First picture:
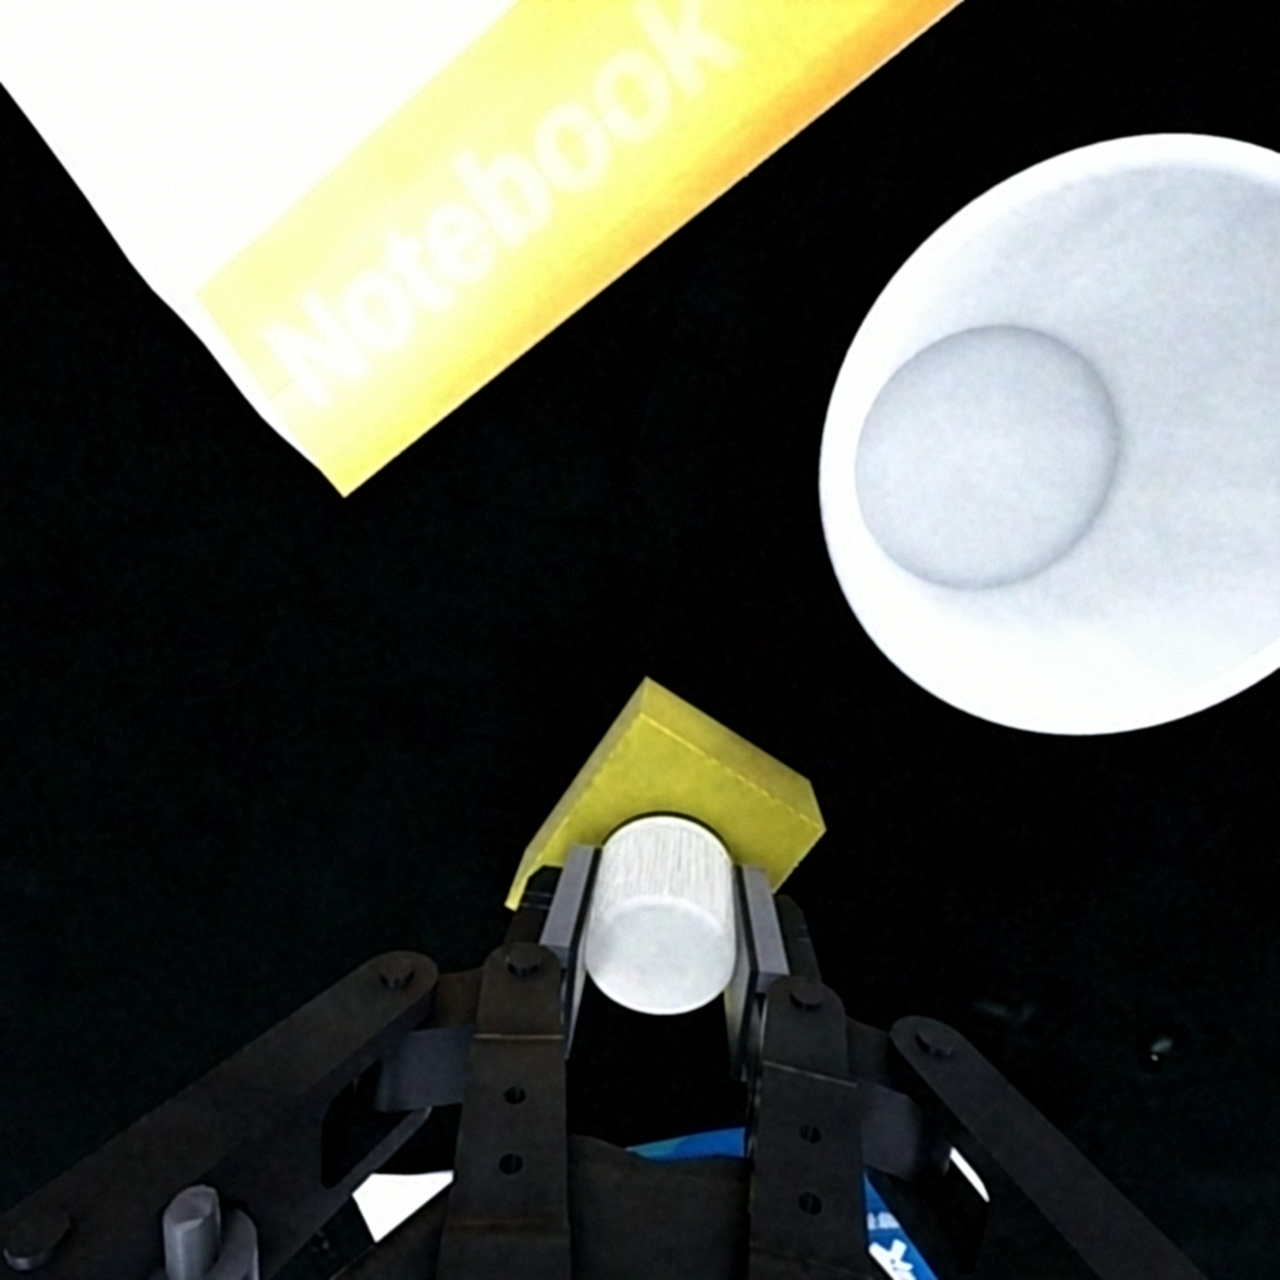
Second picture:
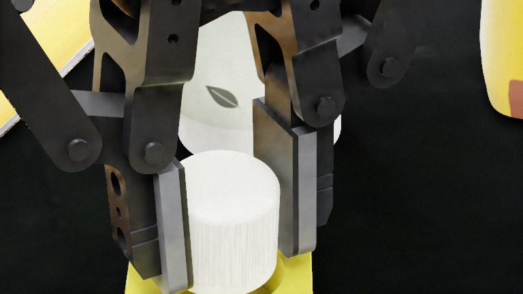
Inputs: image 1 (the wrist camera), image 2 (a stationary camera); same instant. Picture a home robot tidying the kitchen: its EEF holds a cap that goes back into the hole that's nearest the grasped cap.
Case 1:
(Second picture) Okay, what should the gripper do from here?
Swing the cap's tail end 2 deg to the left and 6 deg away from the viewer, pivoting on its leading end. Shift the cap 1.0 mm to the right and 1.8 mm toward the viewer. Then slide it straight in.
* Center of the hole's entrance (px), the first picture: (664, 874)
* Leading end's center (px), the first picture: (664, 872)
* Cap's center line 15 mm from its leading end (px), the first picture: (661, 921)
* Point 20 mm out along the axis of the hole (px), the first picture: (661, 931)
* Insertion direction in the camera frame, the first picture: [0.06, -0.27, 0.96]
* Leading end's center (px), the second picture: (220, 258)
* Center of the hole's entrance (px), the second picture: (224, 270)
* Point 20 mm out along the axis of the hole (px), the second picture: (222, 207)
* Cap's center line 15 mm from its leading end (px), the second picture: (221, 215)
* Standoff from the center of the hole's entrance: 2.5 mm
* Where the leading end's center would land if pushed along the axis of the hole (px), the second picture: (220, 266)
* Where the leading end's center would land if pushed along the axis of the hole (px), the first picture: (664, 866)
